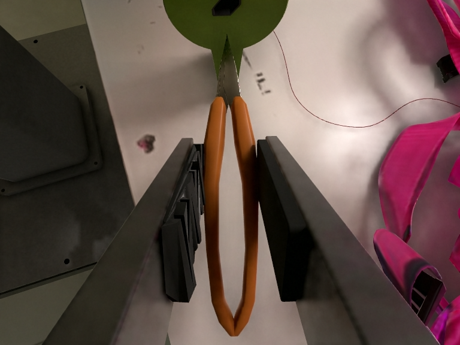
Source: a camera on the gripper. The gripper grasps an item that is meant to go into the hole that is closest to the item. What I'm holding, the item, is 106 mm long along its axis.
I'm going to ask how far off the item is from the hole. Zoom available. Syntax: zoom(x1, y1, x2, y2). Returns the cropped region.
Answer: zoom(150, 0, 280, 130)
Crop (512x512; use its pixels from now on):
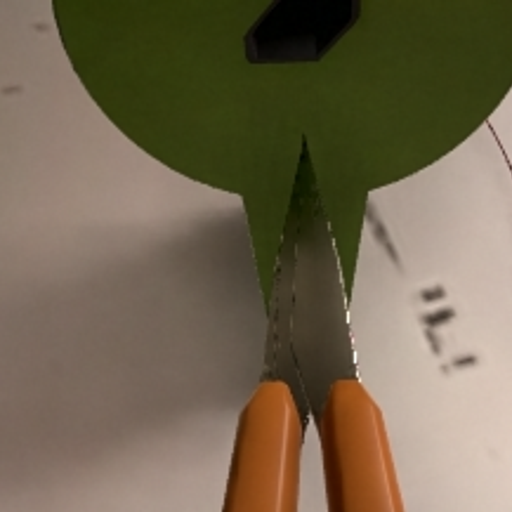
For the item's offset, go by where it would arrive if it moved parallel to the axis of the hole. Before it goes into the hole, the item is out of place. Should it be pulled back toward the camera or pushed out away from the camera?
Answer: Pulled back
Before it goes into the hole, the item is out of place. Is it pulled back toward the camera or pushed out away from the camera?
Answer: Pushed out
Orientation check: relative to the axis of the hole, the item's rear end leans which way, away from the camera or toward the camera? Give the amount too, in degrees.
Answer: Away, 6 degrees
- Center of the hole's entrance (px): (301, 27)
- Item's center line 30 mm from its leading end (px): (311, 429)
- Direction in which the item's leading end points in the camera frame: [-0.03, -0.99, 0.15]
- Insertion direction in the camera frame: [-0.03, -0.97, 0.26]
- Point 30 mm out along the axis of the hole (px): (311, 311)
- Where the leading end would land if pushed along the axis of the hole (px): (302, 100)
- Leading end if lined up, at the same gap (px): (302, 69)
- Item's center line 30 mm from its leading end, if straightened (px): (312, 413)
